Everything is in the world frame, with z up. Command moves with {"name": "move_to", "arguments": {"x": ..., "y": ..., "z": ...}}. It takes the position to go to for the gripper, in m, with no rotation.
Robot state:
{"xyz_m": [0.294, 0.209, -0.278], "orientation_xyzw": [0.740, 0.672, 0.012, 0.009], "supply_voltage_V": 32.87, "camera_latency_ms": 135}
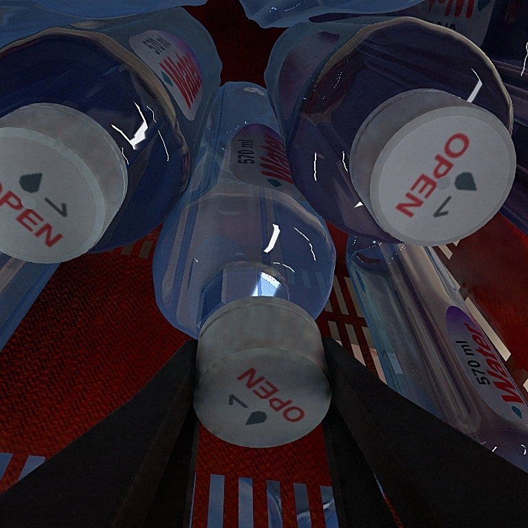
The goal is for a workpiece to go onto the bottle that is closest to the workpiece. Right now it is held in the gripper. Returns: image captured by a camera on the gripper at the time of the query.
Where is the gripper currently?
[0.294, 0.209, -0.278]

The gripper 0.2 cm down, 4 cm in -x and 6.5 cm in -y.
{"name": "move_to", "arguments": {"x": 0.254, "y": 0.144, "z": -0.280}}

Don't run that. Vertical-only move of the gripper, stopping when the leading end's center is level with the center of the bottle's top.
{"name": "move_to", "arguments": {"x": 0.294, "y": 0.209, "z": -0.281}}
